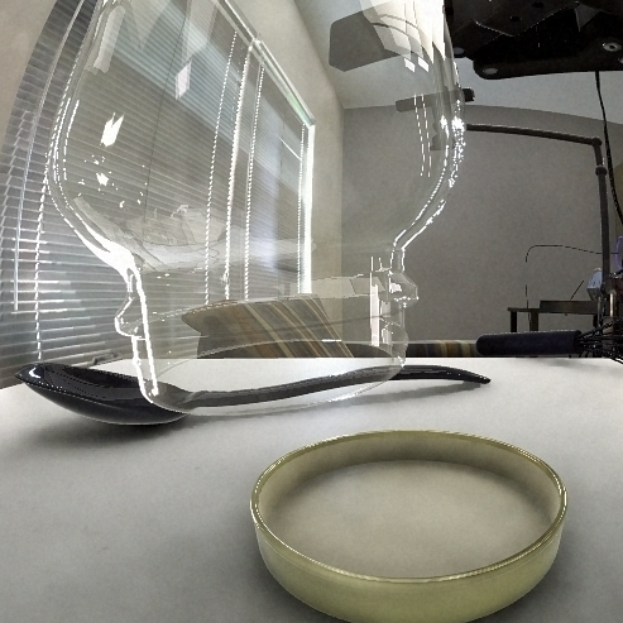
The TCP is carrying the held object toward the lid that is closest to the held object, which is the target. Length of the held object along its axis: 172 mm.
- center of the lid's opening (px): (408, 479)
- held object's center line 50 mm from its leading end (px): (263, 139)
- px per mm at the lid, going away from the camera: 2.2
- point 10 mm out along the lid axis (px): (408, 434)
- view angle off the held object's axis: 75.7°
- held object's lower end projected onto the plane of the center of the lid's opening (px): (281, 464)

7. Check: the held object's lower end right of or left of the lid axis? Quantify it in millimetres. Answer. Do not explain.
left, 28 mm

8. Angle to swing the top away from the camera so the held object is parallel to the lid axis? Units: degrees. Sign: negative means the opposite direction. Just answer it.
6.3

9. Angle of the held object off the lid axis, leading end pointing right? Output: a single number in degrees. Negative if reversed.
1.7

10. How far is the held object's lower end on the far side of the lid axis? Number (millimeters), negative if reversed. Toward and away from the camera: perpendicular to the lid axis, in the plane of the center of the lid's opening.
11

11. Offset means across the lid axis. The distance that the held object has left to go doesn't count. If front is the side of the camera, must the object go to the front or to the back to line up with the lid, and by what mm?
To the front, 11 mm.
